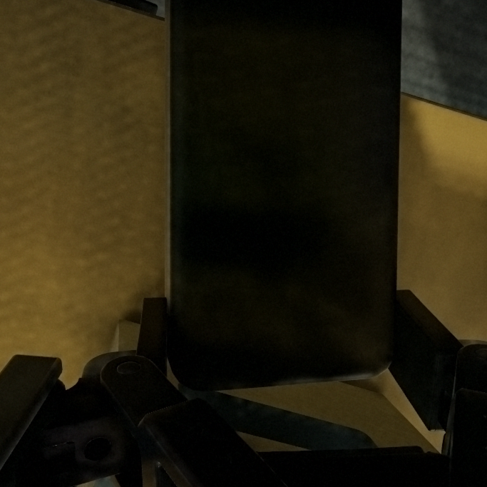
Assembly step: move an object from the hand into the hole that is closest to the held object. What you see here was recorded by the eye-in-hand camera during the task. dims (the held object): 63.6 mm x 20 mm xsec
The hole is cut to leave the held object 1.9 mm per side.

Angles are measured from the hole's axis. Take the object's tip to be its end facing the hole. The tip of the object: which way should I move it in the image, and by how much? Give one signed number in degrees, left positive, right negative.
20.1°
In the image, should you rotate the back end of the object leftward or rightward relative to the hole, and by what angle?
Rightward, 20.1°
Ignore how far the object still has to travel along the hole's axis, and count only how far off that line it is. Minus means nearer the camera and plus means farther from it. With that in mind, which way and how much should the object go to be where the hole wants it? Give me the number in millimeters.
+7 mm
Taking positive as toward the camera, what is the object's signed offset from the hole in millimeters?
+7 mm
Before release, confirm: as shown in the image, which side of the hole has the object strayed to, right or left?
Left
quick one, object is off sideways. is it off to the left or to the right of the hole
to the left
